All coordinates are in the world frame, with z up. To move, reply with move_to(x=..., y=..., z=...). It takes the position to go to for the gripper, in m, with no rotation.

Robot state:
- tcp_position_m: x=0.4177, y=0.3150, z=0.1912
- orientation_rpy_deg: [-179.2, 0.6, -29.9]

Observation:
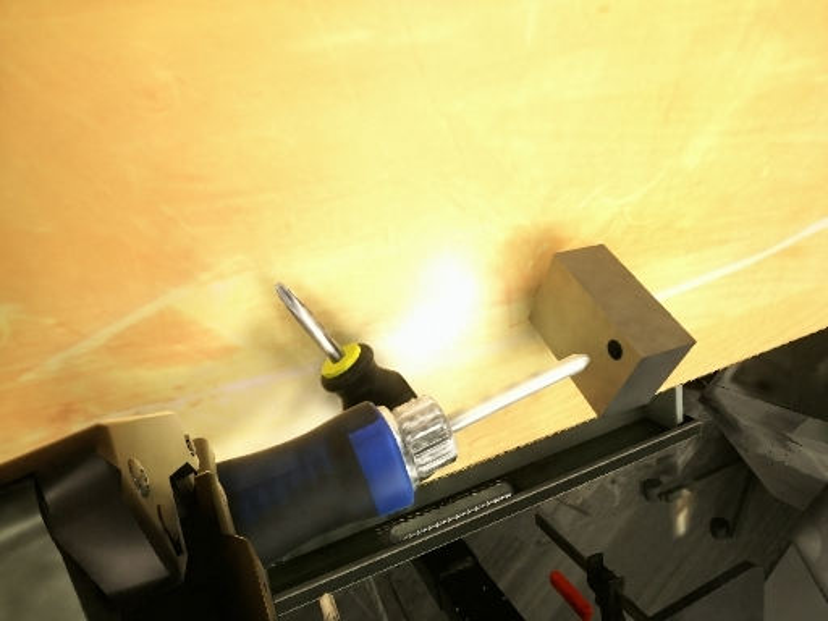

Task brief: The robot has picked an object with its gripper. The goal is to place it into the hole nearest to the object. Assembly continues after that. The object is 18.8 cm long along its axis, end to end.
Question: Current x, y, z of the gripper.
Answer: x=0.4177, y=0.3150, z=0.1912
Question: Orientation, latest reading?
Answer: [-179.2, 0.6, -29.9]
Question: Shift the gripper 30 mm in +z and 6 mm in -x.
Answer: move_to(x=0.4117, y=0.3150, z=0.2212)
